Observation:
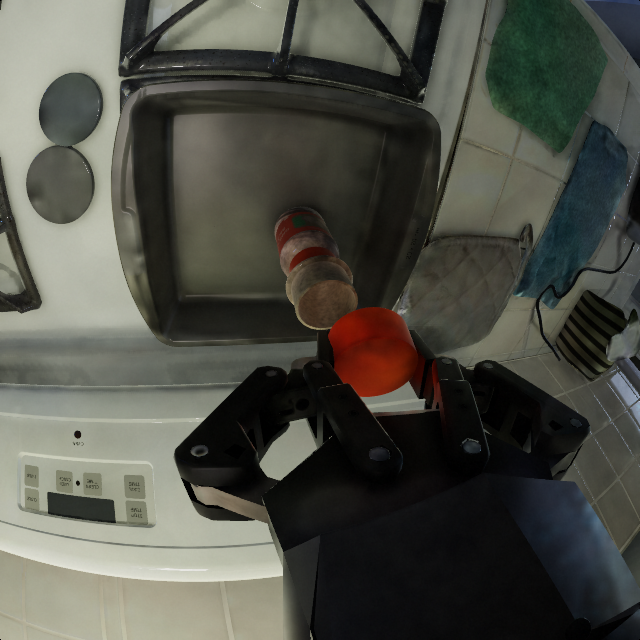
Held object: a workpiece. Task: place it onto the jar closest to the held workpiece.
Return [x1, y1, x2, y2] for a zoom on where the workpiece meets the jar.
[270, 220, 470, 420]
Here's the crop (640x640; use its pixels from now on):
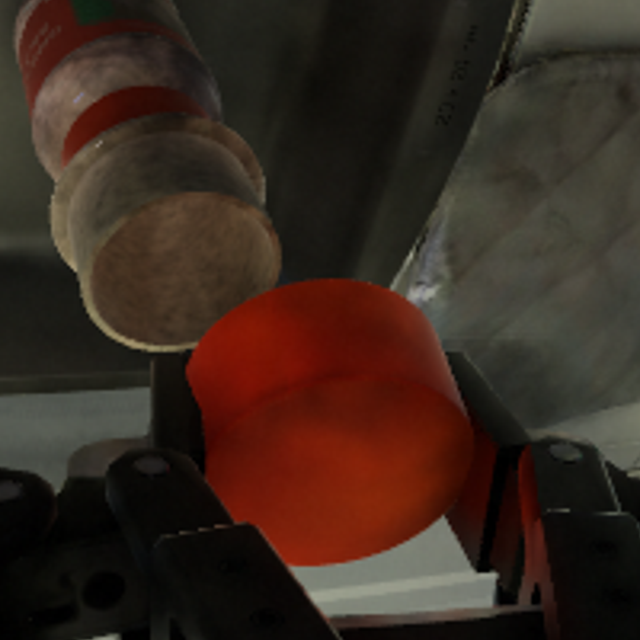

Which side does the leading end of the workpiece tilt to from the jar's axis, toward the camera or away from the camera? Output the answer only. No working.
away

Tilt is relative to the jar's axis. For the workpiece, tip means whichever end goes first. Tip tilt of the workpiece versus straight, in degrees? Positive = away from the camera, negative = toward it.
+4°

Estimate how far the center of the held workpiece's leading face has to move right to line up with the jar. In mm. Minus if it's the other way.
-14.0

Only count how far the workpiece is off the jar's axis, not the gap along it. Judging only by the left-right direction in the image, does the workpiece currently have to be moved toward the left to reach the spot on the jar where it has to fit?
Yes

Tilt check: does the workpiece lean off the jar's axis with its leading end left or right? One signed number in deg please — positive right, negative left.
8

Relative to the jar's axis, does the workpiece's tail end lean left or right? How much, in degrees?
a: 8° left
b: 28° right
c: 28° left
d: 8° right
a
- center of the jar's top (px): [183, 277]
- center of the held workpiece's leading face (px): [313, 381]
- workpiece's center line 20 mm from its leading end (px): [334, 472]
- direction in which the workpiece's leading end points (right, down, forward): [-0.05, -0.65, 0.76]
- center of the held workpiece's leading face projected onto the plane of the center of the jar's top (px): [255, 256]
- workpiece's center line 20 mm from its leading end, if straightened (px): [355, 471]
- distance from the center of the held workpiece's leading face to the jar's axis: 14.2 mm
